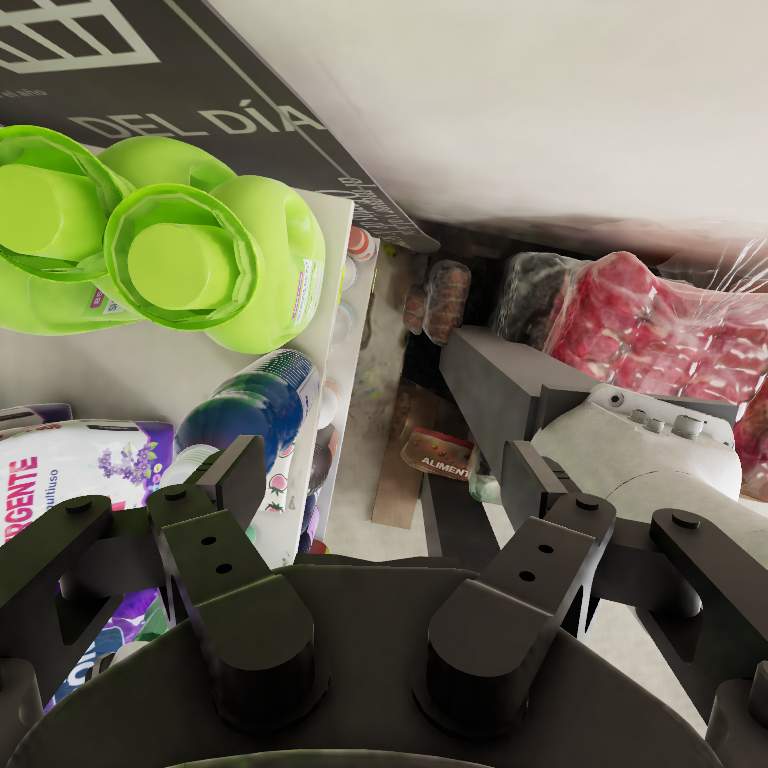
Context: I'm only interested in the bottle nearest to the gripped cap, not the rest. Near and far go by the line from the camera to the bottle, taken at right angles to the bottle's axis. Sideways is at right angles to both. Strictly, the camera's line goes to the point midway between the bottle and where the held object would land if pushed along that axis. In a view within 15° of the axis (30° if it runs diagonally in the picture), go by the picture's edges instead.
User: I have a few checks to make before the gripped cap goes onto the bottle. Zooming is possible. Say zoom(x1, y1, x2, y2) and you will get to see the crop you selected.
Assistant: zoom(100, 600, 210, 710)
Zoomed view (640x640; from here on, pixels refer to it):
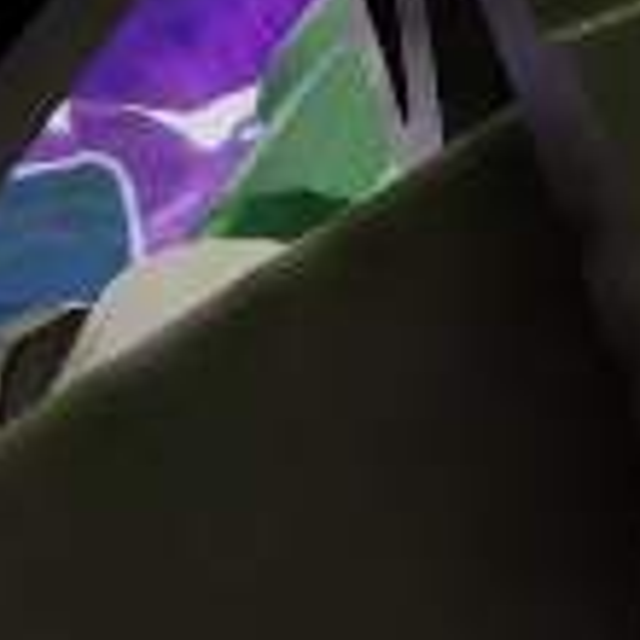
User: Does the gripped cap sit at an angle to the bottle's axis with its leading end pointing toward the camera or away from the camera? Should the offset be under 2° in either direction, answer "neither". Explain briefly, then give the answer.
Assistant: Leading end at [258, 331]
10 mm back along its center line: [227, 401]
If it were straight, that would be at [220, 389]
The difference has a component of 9.2 px away from the camera
At about 5.96 px/mm, that's 9.2 / 5.96 = 1.5 mm
Its back end leans asin(1.5 / 10) = 9° that way, so its leading end points toward the camera
So: Toward
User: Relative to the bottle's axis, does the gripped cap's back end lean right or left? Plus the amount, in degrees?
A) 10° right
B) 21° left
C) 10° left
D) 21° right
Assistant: A
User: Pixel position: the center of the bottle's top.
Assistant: [307, 290]
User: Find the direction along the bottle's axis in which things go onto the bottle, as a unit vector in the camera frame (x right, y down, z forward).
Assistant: [0.02, -0.22, 0.97]
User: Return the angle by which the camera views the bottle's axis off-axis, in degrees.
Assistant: 48°
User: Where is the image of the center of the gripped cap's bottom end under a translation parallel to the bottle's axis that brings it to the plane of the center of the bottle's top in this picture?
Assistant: [286, 288]
